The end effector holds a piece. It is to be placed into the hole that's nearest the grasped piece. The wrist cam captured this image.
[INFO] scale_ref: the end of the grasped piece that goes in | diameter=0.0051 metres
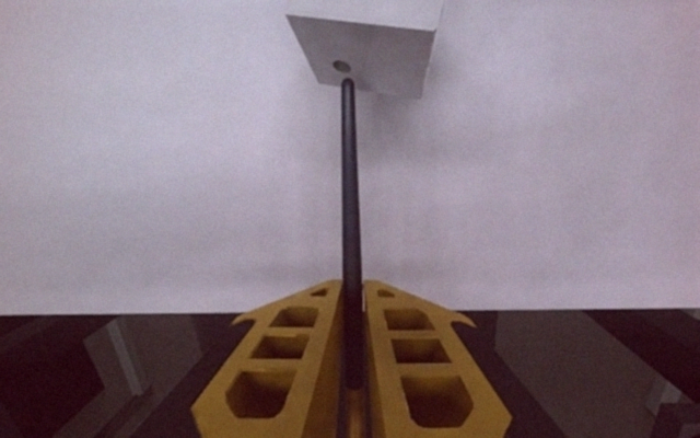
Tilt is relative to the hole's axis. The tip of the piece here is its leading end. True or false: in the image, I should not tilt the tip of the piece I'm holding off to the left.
True

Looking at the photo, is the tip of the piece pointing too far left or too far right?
It's pointing too far left.

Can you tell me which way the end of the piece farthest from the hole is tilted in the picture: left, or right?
Right

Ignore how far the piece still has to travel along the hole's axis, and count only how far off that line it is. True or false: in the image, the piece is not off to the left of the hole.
True

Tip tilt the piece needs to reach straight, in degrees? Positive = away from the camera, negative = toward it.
+5°
